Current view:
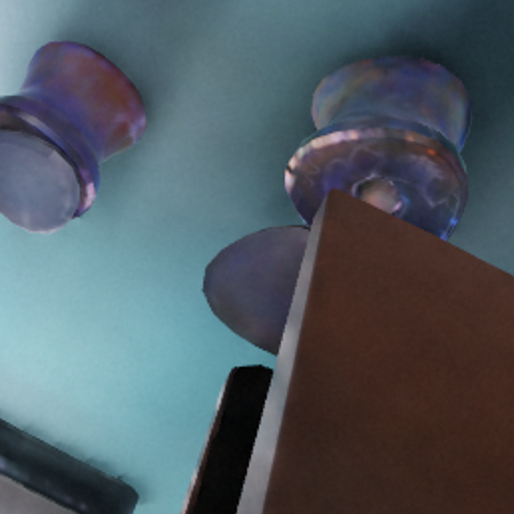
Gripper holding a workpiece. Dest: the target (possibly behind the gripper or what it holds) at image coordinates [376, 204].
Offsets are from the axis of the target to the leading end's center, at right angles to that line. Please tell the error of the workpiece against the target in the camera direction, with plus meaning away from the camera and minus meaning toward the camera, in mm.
+5.5 mm

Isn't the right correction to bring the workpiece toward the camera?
Yes

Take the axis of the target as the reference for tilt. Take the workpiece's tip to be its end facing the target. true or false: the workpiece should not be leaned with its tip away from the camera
true

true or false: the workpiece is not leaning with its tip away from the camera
false

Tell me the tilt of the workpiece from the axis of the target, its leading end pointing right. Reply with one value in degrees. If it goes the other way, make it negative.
2

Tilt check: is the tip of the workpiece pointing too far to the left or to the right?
right

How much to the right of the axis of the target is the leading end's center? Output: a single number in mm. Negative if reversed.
-7.3

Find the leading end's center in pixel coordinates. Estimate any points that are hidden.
(289, 294)

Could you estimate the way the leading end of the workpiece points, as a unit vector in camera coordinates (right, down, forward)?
[0.26, -0.66, 0.71]

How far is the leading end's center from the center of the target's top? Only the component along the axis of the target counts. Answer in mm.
13.7 mm

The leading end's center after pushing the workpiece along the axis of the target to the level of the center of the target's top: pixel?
(313, 220)
